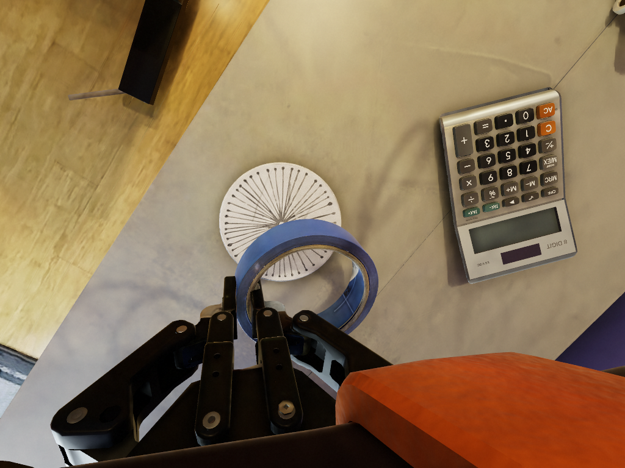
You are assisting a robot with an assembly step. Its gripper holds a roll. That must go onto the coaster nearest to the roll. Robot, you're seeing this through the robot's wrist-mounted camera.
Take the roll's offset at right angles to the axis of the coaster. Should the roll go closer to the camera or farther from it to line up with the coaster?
Closer
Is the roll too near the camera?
No
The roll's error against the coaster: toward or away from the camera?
Away
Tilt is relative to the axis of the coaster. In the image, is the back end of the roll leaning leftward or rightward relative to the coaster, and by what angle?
Rightward, 8°
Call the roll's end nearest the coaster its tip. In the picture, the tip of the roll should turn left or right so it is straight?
right
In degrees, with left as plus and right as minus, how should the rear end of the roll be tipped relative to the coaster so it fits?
+8°
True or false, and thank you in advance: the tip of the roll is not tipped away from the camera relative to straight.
True
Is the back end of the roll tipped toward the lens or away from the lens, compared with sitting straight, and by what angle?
Away from the lens, 12°
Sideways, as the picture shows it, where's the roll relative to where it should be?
Too far right
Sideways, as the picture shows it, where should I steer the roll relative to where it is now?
Further left
